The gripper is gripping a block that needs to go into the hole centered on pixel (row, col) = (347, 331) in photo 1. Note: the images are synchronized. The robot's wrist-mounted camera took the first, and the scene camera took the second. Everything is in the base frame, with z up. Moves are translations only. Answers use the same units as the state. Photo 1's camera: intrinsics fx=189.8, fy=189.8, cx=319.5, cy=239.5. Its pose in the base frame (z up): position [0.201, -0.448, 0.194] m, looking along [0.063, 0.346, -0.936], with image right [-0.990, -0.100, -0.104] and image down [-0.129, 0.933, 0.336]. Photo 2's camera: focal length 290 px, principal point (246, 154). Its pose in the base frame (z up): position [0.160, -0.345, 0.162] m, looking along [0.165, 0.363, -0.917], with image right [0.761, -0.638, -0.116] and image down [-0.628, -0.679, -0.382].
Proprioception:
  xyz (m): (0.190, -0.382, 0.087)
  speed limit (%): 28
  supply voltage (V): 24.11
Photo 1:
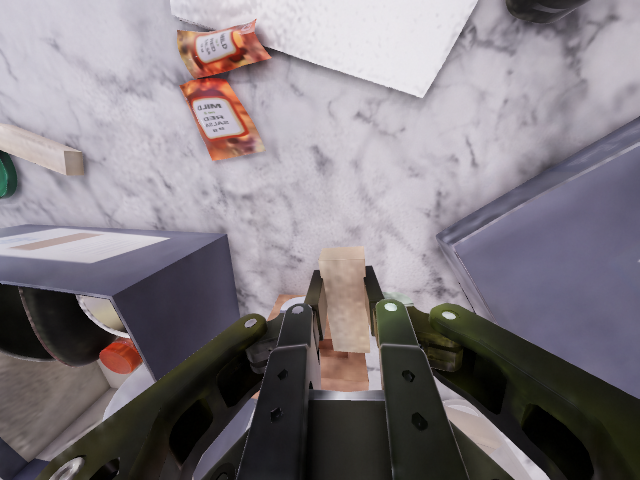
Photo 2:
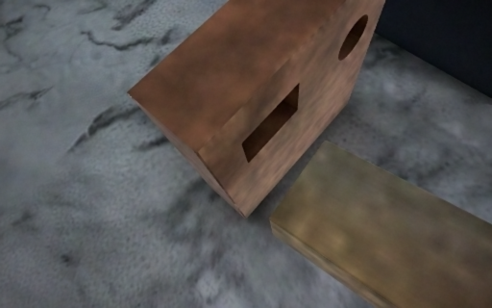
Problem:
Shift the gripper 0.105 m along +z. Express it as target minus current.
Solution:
(0.000, 0.000, 0.105)
